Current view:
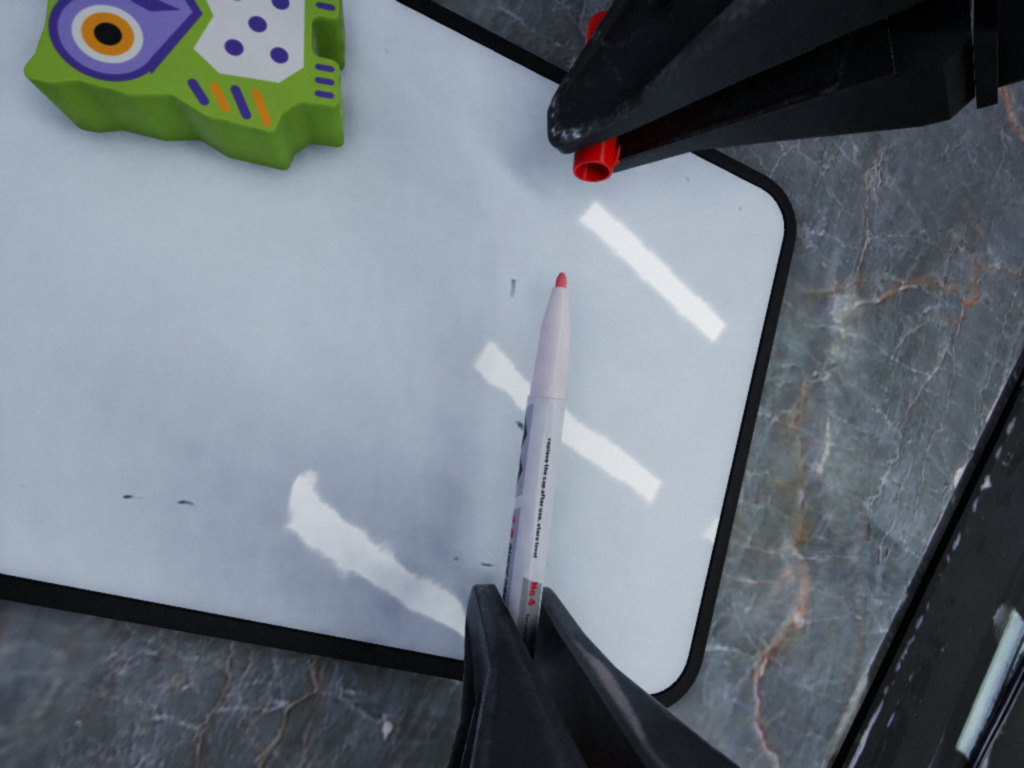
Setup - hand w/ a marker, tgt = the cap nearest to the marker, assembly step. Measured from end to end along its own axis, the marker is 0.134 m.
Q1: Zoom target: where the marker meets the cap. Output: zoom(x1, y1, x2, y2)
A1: zoom(450, 80, 750, 380)
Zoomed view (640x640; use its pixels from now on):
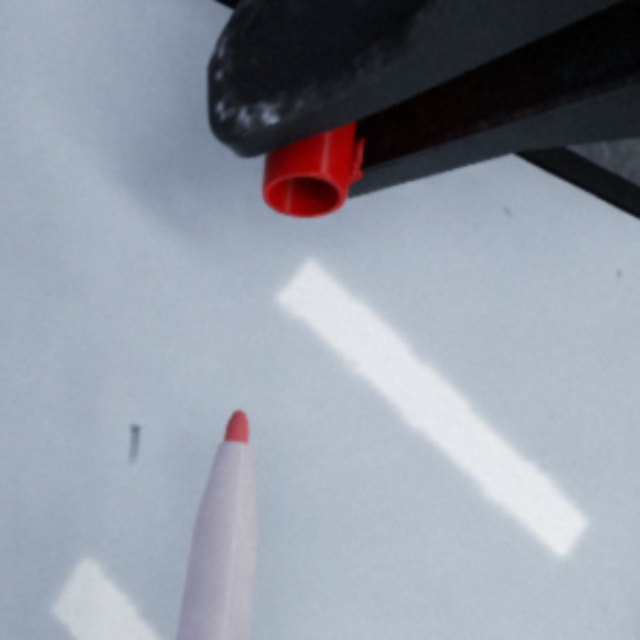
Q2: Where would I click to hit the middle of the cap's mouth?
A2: (303, 196)
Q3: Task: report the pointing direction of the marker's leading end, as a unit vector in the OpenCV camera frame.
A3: [0.12, -0.99, 0.01]
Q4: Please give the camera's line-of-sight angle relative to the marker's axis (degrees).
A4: 76 deg
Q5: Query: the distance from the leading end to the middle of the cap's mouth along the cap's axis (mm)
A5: 27.8 mm
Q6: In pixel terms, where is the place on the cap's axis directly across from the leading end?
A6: (280, 414)
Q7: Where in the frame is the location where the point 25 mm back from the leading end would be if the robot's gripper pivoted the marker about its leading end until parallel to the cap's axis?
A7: (217, 613)
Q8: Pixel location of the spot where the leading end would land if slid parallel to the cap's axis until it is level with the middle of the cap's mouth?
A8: (263, 194)
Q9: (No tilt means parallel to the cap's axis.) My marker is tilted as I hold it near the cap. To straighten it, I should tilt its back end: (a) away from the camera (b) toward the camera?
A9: b
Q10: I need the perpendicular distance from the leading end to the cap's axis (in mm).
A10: 5.0 mm
